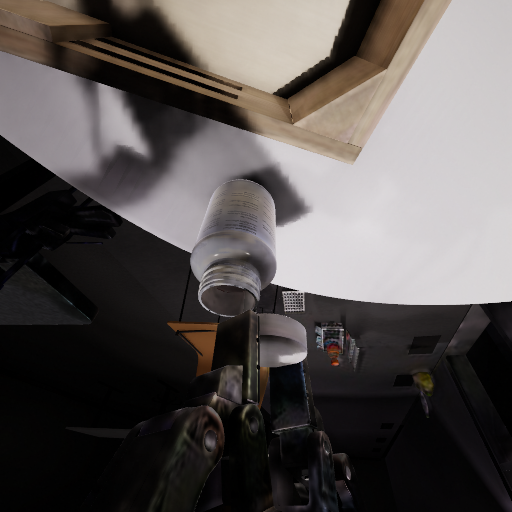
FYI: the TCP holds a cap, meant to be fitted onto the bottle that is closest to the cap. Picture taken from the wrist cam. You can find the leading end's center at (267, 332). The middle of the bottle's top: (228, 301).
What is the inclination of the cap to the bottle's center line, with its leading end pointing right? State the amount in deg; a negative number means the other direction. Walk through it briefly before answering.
Leading end at (267, 332)
10 mm back along its center line: (267, 351)
If it were straight, that would be at (267, 351)
The difference has a component of 0.3 px left
At about 1.99 px/mm, that's 0.3 / 1.99 = 0.2 mm
Its rear end leans asin(0.2 / 10) = 1° that way, so its leading end points right
Final answer: +1
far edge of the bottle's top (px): (228, 317)
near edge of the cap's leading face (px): (272, 313)
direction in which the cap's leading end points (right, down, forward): [0.06, -0.71, 0.70]
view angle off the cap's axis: 64°
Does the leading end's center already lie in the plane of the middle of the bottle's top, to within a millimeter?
no
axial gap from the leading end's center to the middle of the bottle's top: 16.2 mm
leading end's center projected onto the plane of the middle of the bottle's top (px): (268, 306)
